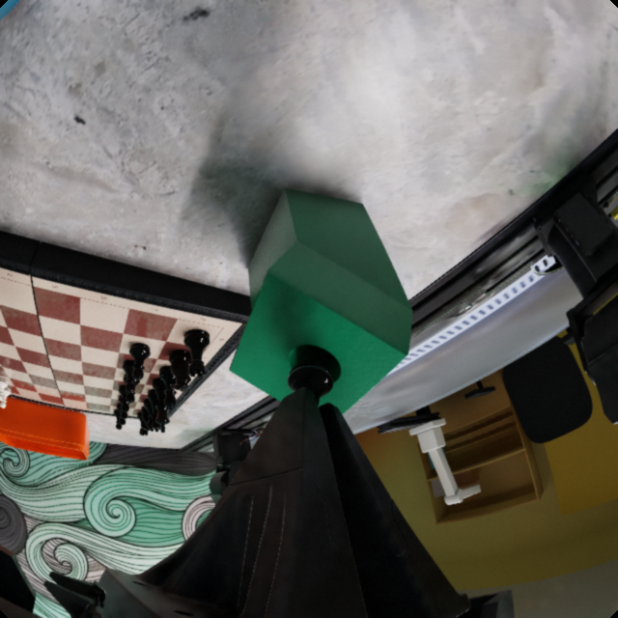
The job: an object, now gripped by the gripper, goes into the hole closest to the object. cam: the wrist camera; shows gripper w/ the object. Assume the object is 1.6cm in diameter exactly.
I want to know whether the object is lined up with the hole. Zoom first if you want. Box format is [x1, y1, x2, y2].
[270, 310, 370, 410]
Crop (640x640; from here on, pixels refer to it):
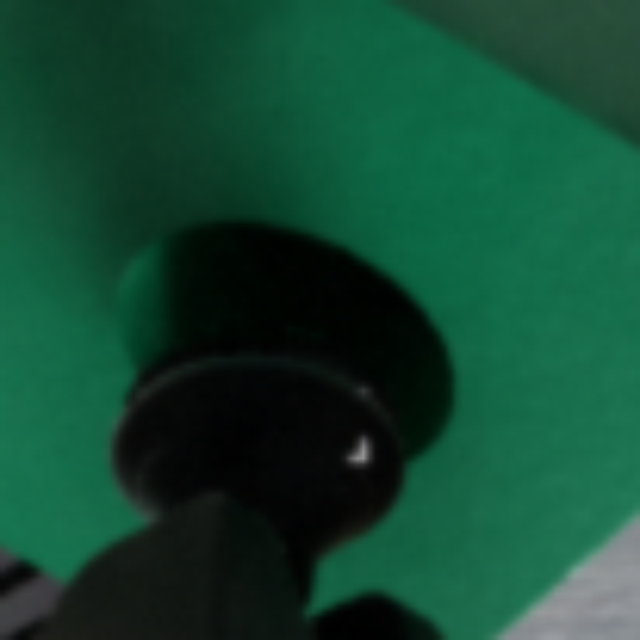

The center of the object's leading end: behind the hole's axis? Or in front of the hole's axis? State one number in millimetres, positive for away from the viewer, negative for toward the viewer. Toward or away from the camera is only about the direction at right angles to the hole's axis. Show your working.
Leading end at [262, 403], hole at [282, 357]
Gap along the axis ≈ 3.4 mm
Pushed straight in, it lands at [282, 362]
Its miss has a component of 4.7 px away from the viewer
Scale that way ≈ 11.6 px/mm
Offset = 4.7 / 11.6 = 0.4 mm
Answer: 0.4

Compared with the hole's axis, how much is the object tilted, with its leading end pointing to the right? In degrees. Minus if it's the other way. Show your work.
Leading end at [262, 403]
10 mm back along its center line: [249, 553]
If it were straight, that would be at [200, 535]
The difference has a component of 52.7 px to the right
At about 19.29 px/mm, that's 52.7 / 19.29 = 2.7 mm
Its back end leans asin(2.7 / 10) = 16° that way, so its leading end points to the left
Answer: -16
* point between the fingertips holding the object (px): [284, 584]
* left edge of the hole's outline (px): [121, 283]
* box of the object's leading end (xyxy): [127, 316, 399, 481]
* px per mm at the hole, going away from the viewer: 11.6
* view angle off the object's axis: 53°
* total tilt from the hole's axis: 16°
